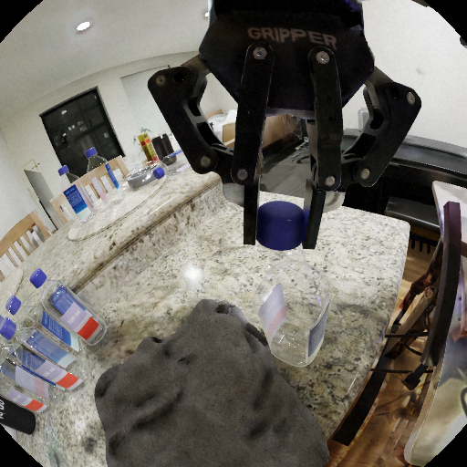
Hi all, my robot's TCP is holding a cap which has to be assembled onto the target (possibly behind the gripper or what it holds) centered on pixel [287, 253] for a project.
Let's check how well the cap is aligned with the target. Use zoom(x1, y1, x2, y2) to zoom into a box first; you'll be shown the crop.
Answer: zoom(240, 190, 340, 290)
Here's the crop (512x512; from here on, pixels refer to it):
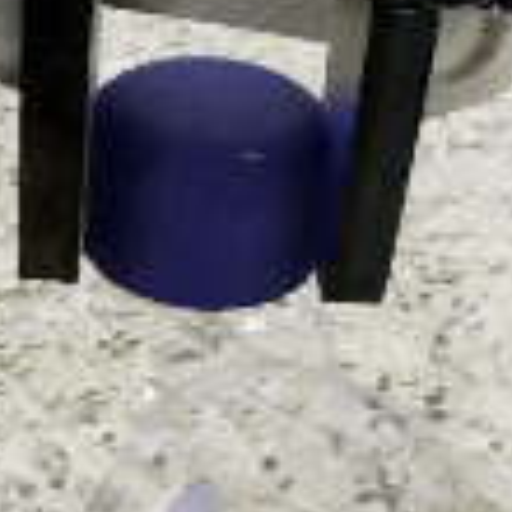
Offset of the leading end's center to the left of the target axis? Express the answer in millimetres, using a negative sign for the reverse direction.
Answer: 3.5
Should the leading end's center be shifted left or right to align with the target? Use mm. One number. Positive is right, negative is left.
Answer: 3.5
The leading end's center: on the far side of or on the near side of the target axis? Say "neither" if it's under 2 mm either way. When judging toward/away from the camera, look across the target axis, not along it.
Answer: Far side
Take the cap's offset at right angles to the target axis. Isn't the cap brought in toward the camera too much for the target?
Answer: No
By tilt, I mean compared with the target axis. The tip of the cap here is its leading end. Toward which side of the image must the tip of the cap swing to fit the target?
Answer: Right
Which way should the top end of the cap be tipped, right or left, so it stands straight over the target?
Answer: It should be tipped left.
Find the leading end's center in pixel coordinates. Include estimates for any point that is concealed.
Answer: [200, 237]
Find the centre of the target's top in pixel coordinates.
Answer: [241, 326]
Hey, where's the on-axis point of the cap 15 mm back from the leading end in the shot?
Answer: [209, 134]
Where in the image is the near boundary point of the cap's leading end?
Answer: [213, 314]
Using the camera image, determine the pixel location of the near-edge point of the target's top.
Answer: [252, 397]
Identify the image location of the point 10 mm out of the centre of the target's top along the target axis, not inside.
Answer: [233, 270]
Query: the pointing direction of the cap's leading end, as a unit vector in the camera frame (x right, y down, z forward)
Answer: [0.04, 0.83, 0.55]
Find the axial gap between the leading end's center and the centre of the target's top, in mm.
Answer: 13.9
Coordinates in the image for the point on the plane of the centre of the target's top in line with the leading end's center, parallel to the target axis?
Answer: [213, 315]
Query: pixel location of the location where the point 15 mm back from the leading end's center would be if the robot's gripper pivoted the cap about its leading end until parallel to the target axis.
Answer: [183, 141]
